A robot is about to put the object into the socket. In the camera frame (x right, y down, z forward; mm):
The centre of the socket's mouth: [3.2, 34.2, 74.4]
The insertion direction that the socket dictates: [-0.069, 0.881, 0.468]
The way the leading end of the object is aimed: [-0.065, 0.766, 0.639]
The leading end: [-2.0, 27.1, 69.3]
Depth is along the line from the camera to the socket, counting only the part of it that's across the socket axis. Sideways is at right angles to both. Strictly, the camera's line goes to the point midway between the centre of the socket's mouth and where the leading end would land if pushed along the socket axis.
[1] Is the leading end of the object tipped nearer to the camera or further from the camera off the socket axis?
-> Further

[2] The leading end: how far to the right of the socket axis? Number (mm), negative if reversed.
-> -5.6

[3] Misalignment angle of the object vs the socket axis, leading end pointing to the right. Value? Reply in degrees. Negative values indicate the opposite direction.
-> -1

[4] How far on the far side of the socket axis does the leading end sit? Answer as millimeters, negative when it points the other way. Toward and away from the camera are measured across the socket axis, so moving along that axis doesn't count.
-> -1.8
